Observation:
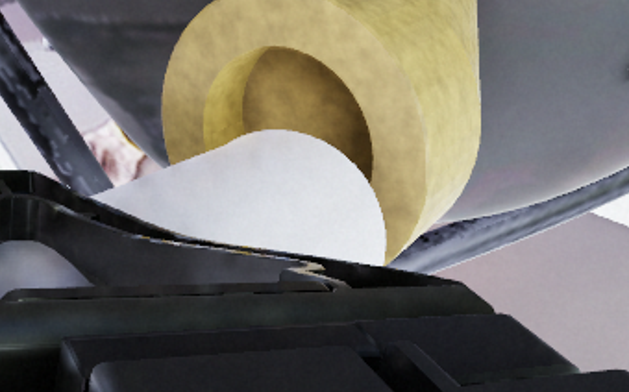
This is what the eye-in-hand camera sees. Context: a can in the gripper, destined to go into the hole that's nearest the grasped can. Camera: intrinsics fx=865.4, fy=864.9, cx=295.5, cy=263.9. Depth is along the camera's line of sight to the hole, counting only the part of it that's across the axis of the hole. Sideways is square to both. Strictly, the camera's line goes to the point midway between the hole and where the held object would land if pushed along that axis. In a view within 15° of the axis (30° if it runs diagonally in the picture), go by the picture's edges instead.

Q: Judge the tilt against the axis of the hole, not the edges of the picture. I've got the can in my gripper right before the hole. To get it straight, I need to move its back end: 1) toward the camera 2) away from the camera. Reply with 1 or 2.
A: 2
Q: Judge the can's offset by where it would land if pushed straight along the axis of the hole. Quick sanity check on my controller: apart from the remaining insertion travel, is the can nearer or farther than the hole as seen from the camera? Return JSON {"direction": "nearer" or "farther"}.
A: {"direction": "nearer"}
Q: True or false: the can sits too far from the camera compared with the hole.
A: False
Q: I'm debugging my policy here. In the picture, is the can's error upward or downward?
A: Downward
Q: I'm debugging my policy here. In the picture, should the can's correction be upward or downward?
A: Upward
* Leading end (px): (285, 234)
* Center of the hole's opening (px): (283, 146)
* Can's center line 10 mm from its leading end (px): (269, 245)
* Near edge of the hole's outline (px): (356, 99)
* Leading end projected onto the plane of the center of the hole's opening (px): (326, 205)
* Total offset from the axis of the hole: 19.3 mm
